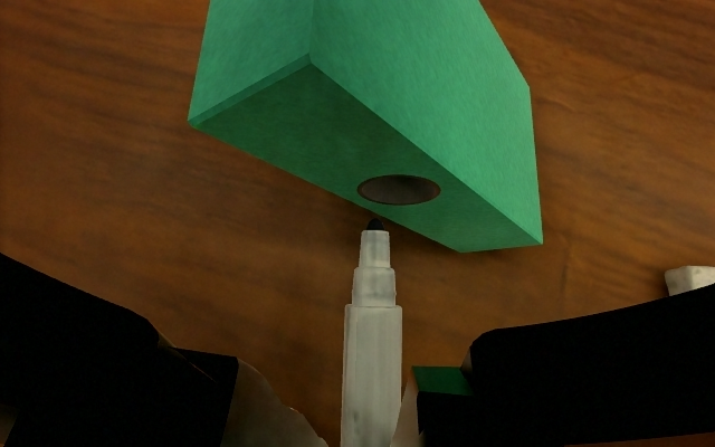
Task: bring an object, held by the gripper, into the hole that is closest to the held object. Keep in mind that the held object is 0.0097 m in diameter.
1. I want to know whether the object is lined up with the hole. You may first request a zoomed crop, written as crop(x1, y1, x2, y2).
crop(190, 107, 530, 447)
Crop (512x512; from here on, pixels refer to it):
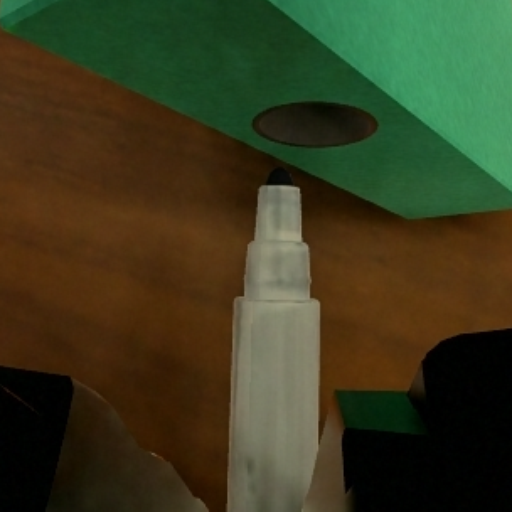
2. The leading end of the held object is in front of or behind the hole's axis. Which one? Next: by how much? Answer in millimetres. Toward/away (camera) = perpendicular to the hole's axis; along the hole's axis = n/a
behind, 3 mm
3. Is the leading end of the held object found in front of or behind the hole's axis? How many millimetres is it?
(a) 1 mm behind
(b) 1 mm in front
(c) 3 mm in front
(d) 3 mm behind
d
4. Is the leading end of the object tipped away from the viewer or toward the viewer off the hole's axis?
toward
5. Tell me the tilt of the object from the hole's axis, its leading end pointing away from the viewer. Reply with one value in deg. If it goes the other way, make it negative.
-8
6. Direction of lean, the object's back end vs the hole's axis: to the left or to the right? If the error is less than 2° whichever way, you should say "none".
none
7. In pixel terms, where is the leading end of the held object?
(279, 167)
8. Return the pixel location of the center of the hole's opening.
(314, 126)
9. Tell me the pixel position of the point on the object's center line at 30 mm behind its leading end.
(273, 438)
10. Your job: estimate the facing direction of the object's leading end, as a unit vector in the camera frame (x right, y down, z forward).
[0.03, -0.99, 0.15]
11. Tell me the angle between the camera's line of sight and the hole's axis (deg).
69°
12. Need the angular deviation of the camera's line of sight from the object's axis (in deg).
81°
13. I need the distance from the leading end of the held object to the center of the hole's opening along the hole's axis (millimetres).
4 mm
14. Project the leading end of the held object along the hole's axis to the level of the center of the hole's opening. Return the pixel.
(281, 136)
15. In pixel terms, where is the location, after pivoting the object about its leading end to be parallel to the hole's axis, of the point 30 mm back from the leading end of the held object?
(269, 447)
